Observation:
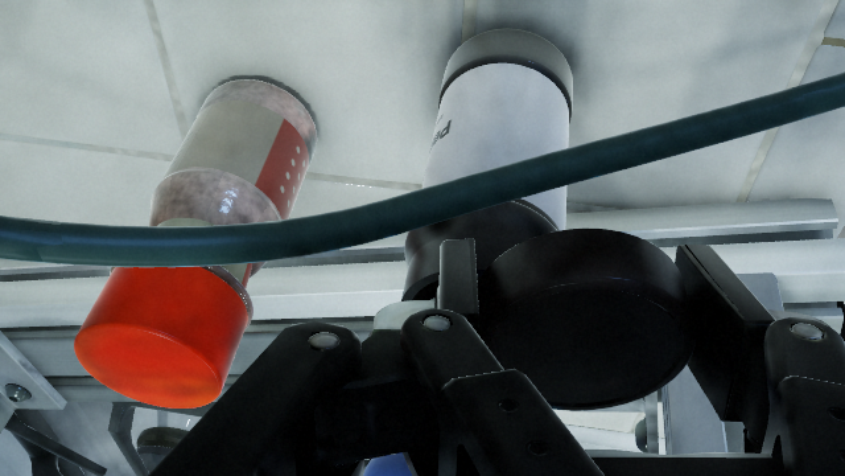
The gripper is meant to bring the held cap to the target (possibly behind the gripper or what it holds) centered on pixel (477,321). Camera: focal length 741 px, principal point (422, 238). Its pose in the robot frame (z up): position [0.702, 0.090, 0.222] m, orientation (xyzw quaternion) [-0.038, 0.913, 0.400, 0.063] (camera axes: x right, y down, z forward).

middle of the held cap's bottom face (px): (576, 301)
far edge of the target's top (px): (477, 365)
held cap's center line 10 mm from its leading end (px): (581, 337)
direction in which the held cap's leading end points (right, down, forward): [0.05, -0.70, 0.71]
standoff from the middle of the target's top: 9.6 mm
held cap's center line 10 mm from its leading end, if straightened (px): (576, 338)
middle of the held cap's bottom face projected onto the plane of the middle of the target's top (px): (576, 268)
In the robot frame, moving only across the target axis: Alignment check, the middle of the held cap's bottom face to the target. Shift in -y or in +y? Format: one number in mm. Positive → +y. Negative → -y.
24.8
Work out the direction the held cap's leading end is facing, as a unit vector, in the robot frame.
[0.10, 0.05, -0.99]
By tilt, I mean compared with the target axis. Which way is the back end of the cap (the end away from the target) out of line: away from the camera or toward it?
Toward it
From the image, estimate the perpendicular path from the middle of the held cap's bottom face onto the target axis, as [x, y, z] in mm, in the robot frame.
[20.9, 24.8, 0.0]
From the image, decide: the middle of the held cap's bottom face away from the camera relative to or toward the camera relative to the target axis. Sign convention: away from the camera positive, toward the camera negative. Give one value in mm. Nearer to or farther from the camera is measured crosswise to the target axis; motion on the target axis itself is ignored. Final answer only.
-23.1
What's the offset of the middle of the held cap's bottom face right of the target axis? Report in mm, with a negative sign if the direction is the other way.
22.8
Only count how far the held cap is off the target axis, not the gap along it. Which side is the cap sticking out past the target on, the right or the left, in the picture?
right
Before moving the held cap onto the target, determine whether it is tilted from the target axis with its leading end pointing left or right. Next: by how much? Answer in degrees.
6 degrees left
